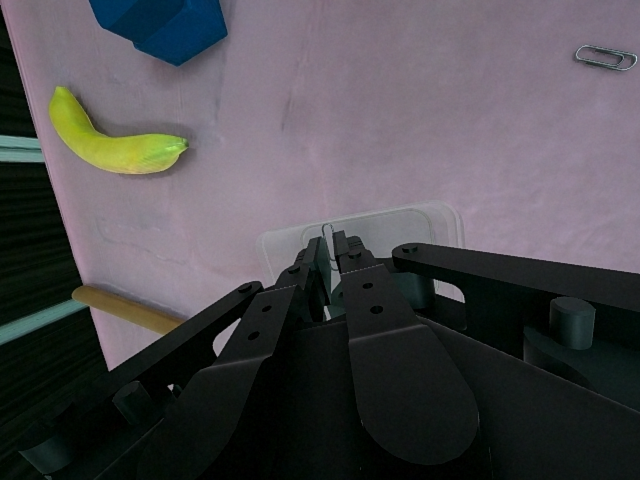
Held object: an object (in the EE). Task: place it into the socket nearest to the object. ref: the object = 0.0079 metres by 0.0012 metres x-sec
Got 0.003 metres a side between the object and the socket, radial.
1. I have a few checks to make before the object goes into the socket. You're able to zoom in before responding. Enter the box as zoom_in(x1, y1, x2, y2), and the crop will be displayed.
zoom_in(300, 210, 410, 320)
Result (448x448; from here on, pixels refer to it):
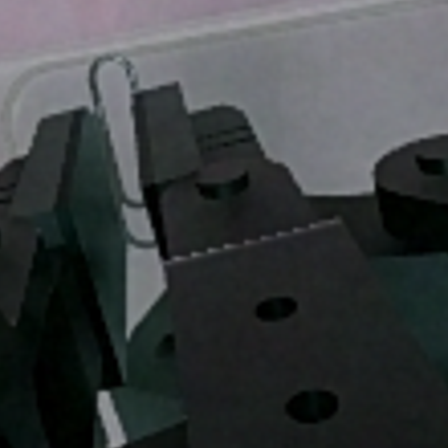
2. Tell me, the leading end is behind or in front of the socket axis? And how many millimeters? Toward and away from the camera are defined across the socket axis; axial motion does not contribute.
1.6 mm in front
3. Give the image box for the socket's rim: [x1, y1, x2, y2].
[155, 323, 246, 357]
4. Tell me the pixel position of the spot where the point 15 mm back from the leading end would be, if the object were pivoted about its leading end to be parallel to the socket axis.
[119, 151]
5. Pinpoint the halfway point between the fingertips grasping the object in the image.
[129, 182]
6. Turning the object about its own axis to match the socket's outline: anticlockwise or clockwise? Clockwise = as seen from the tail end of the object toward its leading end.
clockwise
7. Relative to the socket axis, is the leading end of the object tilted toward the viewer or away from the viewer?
toward
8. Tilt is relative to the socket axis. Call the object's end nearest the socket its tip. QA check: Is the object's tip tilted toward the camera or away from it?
The tip is tilted 12° toward the camera.
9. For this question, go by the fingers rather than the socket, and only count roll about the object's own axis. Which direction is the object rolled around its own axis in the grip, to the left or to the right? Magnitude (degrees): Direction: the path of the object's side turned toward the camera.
Unclear from this view: somewhere between 12 degrees right and 47 degrees right. A closer look or another angle would help.
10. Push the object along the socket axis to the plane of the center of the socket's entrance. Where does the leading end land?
[188, 350]
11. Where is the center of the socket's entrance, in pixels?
[200, 340]
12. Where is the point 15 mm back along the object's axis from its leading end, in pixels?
[126, 146]
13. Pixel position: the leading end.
[153, 248]
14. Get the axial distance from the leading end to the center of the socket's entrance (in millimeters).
16.5
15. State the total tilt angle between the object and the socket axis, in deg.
13
